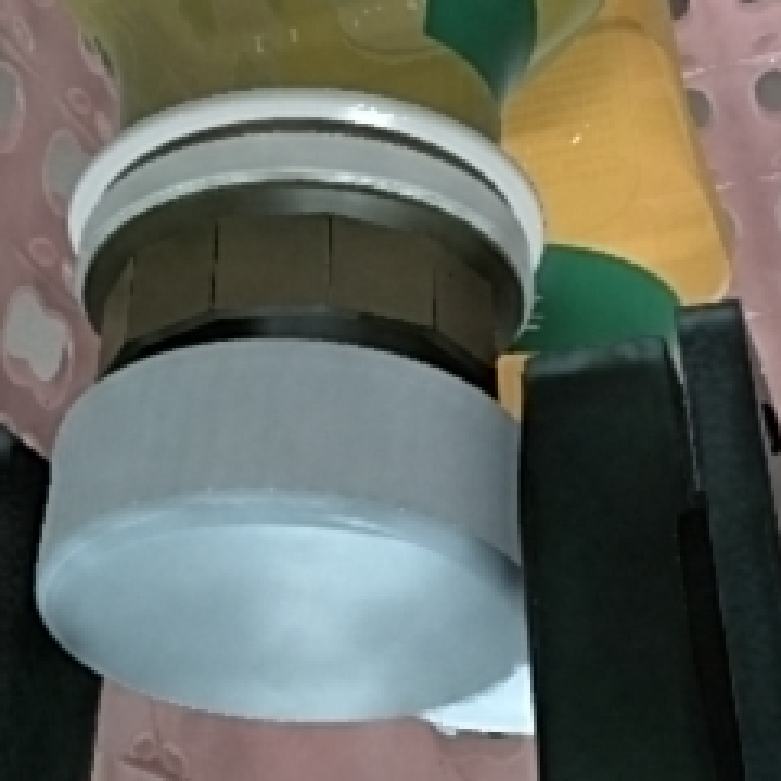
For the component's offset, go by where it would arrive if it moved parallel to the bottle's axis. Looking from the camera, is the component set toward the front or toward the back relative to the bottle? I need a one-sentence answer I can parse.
It is set toward the back.
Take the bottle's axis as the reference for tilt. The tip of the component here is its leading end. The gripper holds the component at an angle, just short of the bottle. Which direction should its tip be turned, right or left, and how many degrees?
Left, 2 degrees
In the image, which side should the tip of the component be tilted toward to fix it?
Left
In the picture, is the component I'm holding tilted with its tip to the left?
No
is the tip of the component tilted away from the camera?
yes
